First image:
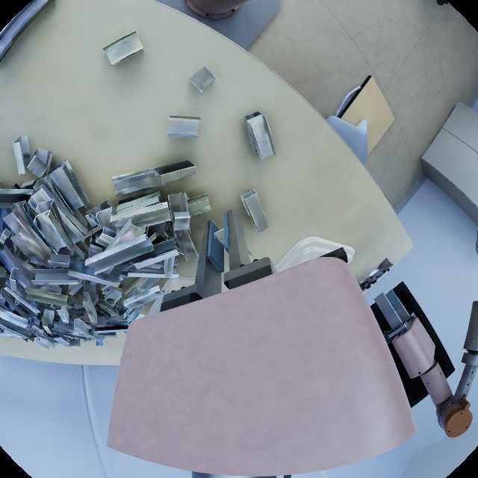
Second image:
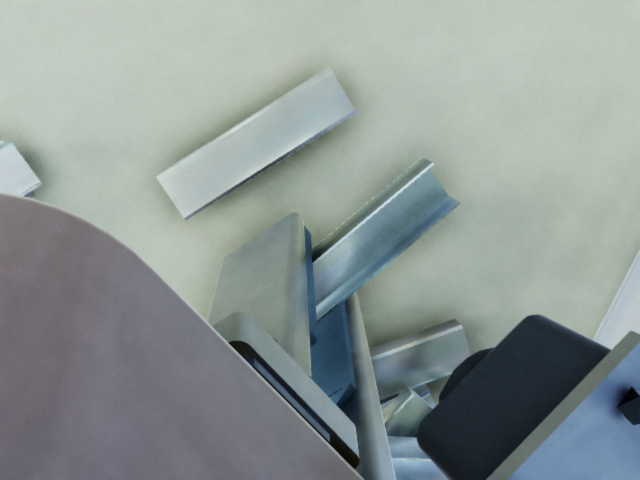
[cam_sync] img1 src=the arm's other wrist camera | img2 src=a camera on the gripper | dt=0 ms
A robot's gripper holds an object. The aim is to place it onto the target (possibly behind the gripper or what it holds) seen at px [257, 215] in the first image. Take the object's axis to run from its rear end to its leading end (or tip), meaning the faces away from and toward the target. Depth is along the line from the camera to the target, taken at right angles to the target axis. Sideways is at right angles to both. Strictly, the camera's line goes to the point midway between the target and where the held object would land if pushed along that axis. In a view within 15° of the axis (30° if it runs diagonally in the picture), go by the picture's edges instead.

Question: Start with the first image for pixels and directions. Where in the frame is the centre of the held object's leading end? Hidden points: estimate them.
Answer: (234, 243)
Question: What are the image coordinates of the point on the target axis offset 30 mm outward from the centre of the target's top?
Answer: (272, 238)
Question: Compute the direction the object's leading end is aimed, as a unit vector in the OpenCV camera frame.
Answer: [-0.19, -0.81, 0.56]
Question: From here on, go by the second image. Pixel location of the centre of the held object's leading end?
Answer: (351, 246)
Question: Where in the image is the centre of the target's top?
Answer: (257, 144)
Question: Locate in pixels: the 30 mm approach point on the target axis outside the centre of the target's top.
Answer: (264, 152)
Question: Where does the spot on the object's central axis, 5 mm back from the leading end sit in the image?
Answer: (358, 253)
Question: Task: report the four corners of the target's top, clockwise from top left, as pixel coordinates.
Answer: (154, 176), (330, 65), (358, 113), (186, 222)
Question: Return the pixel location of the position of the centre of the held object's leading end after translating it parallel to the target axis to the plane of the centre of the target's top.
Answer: (343, 237)
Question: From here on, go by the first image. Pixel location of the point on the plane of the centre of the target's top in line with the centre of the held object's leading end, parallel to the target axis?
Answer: (229, 234)
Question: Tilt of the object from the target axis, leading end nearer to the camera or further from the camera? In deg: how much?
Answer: 3° nearer
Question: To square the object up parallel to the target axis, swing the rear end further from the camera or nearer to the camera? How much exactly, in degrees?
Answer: 3° nearer
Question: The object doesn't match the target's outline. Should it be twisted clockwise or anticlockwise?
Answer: clockwise
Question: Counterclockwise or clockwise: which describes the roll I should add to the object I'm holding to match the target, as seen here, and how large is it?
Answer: Clockwise, 7°.
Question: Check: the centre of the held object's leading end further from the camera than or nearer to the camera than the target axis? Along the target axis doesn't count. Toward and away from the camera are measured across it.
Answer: Further
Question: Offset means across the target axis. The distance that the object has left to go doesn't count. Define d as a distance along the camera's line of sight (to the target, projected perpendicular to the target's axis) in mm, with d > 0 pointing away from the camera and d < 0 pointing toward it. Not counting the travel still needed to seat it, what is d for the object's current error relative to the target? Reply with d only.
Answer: 5.0
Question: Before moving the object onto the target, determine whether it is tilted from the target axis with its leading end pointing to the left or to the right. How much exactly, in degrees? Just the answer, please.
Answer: 12° right
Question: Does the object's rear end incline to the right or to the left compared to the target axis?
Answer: Left
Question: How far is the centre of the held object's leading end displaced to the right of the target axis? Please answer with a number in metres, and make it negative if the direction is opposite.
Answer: -0.0308
